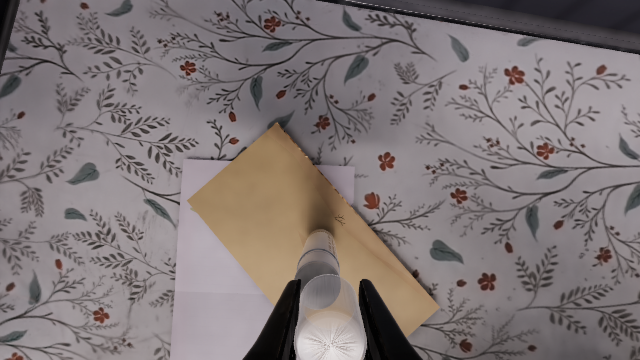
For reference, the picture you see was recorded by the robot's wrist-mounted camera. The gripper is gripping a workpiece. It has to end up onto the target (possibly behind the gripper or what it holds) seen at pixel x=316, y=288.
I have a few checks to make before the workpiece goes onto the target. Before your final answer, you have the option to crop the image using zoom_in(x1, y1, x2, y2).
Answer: zoom_in(270, 240, 390, 360)
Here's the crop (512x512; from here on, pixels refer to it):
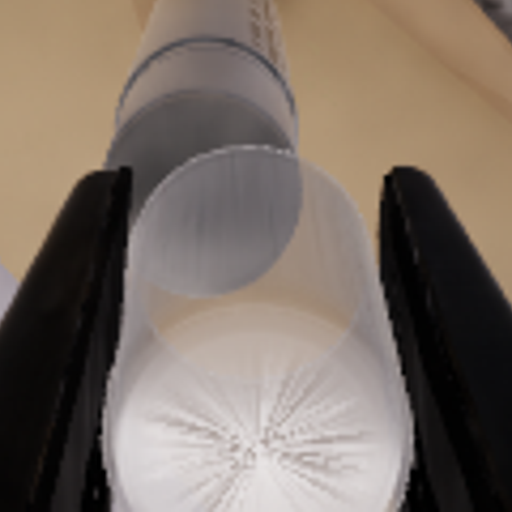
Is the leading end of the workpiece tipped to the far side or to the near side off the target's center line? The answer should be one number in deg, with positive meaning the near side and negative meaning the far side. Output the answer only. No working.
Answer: 4.9
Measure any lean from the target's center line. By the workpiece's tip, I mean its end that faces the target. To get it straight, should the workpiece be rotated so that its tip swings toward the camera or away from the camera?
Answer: Away from the camera
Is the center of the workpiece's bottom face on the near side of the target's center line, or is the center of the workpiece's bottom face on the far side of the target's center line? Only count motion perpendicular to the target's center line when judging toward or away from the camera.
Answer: Far side
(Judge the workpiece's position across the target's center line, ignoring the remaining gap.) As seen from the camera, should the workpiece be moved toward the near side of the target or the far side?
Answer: near
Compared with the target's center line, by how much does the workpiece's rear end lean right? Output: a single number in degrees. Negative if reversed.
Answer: 0.4
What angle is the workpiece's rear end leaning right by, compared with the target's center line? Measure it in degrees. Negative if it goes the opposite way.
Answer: 0.4
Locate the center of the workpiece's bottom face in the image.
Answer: (250, 265)
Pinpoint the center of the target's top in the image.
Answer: (200, 205)
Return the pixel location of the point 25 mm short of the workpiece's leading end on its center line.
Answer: (257, 448)
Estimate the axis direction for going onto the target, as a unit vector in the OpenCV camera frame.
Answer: [0.02, 0.05, 1.00]
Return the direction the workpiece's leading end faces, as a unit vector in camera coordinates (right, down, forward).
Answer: [0.02, -0.04, 1.00]
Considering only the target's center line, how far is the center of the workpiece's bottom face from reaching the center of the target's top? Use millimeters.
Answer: 5 mm
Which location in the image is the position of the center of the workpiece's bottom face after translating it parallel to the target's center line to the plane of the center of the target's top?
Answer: (249, 241)
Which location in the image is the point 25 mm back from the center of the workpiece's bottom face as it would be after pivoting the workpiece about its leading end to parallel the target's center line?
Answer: (256, 421)
